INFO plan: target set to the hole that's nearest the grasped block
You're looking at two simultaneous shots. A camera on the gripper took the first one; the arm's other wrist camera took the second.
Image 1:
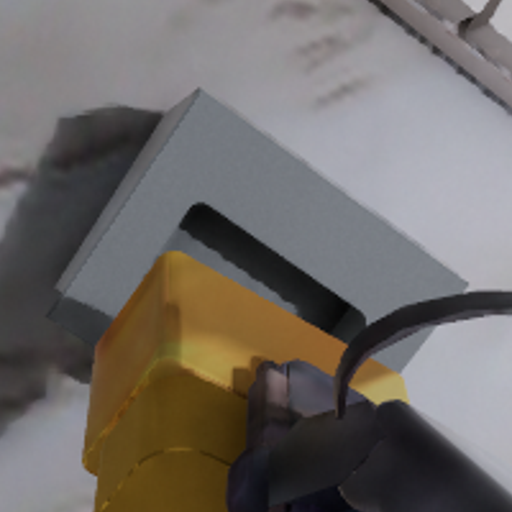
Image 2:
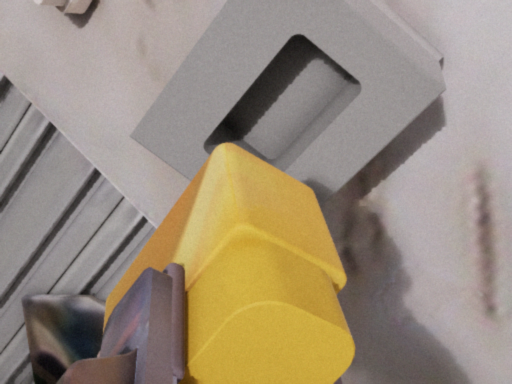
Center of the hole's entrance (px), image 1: (254,303)
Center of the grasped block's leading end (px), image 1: (253,367)
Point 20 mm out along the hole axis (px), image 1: (256,320)
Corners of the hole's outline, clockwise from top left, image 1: (197,197), (371,318), (307,403), (133,288)
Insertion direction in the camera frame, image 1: [-0.06, -0.28, 0.96]
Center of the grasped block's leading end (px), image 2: (207,250)
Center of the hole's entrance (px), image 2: (278,119)
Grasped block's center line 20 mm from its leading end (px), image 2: (212,297)
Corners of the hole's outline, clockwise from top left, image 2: (296,29), (366,87), (262,194), (199,147)
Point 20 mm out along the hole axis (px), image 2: (270,140)
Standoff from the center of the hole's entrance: 87 mm
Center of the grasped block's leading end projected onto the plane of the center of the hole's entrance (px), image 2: (258,122)
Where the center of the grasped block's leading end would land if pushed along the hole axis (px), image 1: (245,279)
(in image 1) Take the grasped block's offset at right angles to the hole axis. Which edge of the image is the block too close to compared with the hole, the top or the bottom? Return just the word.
top
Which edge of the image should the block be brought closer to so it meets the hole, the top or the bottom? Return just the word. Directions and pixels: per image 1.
bottom
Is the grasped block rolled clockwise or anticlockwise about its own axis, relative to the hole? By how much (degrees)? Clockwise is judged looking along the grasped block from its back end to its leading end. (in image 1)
2 degrees anticlockwise
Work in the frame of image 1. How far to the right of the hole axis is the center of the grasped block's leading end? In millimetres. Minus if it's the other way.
-3
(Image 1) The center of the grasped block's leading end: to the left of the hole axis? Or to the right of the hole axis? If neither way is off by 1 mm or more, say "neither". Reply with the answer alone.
Left
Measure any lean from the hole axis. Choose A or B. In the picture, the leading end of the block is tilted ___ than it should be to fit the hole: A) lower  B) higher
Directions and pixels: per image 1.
B
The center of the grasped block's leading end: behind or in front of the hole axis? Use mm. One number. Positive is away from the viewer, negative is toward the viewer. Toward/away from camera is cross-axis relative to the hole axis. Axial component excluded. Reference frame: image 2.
5
